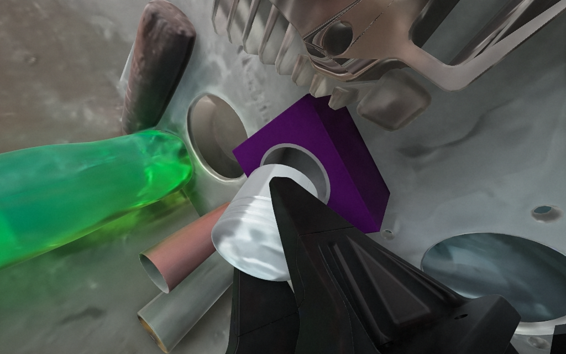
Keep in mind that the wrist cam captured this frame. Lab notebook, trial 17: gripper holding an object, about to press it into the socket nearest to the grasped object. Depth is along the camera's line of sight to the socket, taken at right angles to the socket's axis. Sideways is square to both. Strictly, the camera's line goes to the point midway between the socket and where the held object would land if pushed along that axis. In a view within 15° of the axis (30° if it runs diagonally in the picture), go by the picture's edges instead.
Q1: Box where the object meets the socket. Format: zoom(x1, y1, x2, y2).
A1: zoom(180, 70, 390, 280)
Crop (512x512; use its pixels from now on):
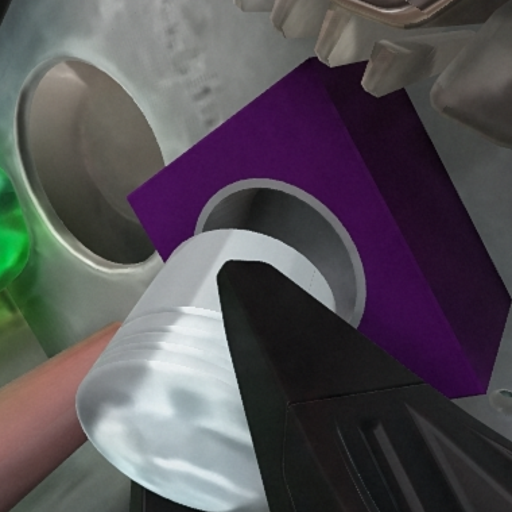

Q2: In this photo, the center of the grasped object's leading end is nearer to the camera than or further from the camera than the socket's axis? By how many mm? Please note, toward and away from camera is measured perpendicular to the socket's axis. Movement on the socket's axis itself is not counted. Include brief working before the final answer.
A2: Leading end at (247, 303), socket at (271, 274)
Gap along the axis ≈ 9.0 mm
Pushed straight in, it lands at (265, 288)
Its miss has a component of 13.2 px further from the camera
Scale that way ≈ 2.93 px/mm
Offset = 13.2 / 2.93 = 4.5 mm
=> further, 4.5 mm

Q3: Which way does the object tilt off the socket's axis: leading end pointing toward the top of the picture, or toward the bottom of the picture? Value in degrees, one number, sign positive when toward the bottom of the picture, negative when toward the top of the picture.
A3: -18

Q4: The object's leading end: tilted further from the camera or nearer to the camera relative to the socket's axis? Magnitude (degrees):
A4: further, 3°

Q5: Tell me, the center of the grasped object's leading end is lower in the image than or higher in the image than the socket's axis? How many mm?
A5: lower, 1.8 mm

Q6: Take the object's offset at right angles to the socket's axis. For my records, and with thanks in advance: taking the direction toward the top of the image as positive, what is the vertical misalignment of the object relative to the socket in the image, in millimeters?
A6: -1.8 mm

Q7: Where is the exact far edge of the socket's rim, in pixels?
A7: (224, 314)

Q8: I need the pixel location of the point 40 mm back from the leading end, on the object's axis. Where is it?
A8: (187, 441)

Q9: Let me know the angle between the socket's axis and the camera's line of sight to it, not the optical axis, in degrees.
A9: 40°

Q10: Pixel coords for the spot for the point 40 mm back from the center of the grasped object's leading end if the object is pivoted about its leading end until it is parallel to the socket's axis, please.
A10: (133, 399)

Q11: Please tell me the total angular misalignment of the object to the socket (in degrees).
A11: 18°
